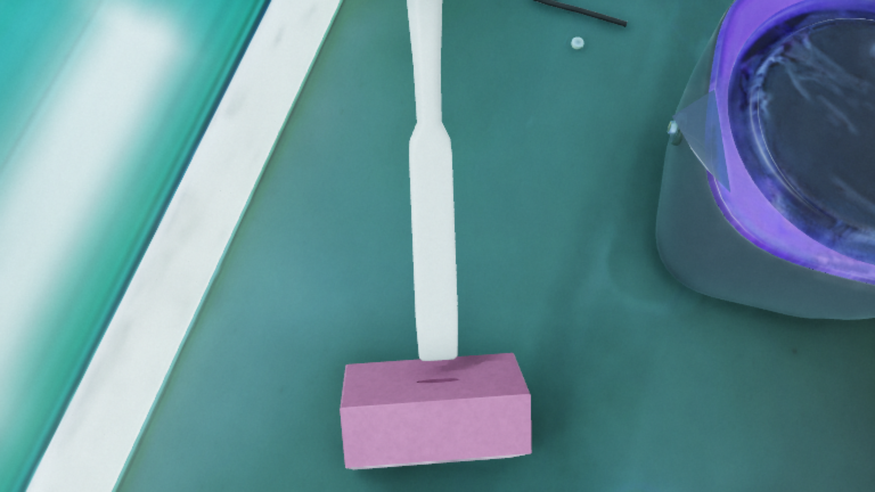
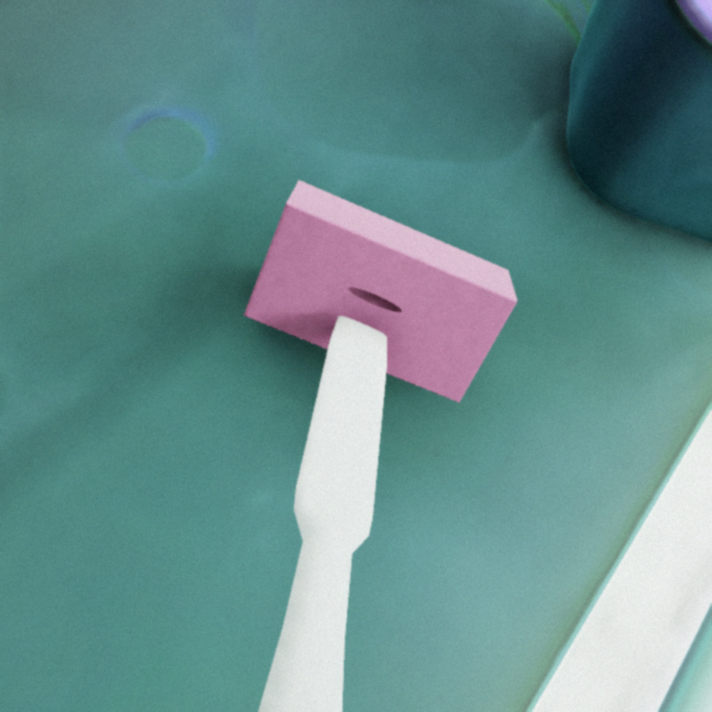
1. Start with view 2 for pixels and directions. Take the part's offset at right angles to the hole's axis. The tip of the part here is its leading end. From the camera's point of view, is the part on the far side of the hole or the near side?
The far side

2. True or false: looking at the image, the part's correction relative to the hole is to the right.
True

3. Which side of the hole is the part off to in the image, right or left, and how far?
Left, 2.7 mm
